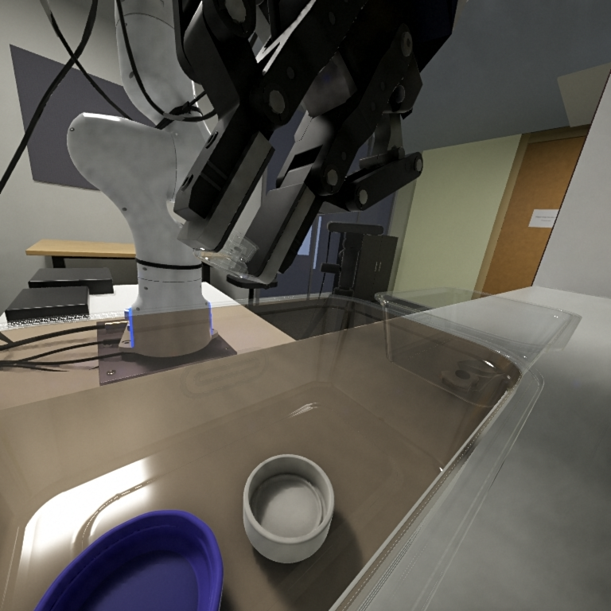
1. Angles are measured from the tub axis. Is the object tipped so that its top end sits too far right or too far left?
right

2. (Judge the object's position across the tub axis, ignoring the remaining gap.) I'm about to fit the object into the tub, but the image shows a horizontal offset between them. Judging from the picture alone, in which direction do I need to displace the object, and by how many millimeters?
Right, 20.6 mm.

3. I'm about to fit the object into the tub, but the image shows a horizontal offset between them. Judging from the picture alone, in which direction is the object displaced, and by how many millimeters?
Left, 20.6 mm.

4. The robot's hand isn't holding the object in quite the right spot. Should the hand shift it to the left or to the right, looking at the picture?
It should shift it to the right.

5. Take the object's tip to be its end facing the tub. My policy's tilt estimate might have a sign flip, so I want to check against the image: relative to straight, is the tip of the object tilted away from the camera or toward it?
The tip is tilted toward the camera.

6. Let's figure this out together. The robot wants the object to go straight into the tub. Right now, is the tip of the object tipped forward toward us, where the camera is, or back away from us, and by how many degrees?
Forward toward us, 16 degrees.

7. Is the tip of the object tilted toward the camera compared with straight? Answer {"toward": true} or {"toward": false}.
{"toward": true}

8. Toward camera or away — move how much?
15.1 mm toward the camera.
